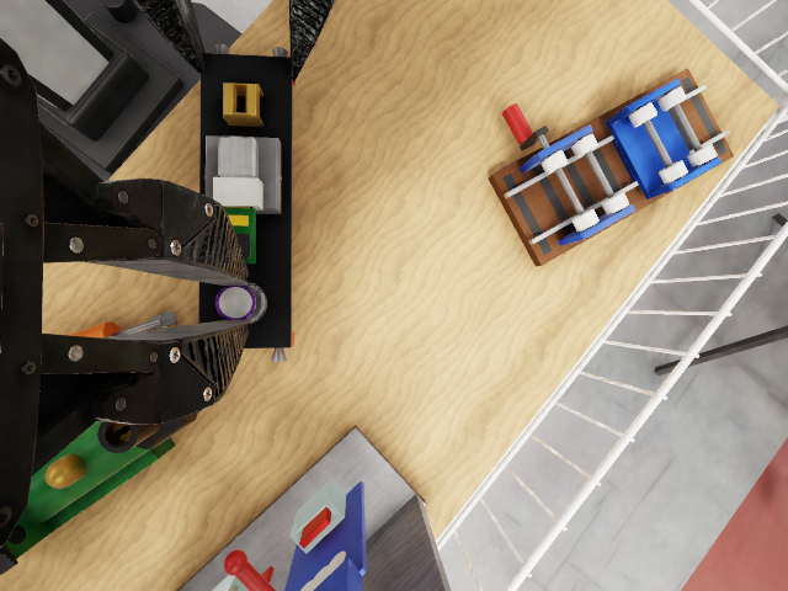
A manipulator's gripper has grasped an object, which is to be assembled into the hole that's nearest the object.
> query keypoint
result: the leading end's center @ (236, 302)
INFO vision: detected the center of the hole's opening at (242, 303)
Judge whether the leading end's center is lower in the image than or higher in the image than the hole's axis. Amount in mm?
higher, 0.4 mm
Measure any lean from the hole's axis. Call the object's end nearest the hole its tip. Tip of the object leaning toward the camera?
No
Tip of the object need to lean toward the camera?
Yes
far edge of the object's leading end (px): (217, 302)
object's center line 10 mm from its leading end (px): (235, 302)
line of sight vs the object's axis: 3.3°
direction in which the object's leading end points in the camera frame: [-0.30, 0.03, 0.95]
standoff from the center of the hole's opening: 10.5 mm
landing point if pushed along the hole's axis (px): (242, 302)
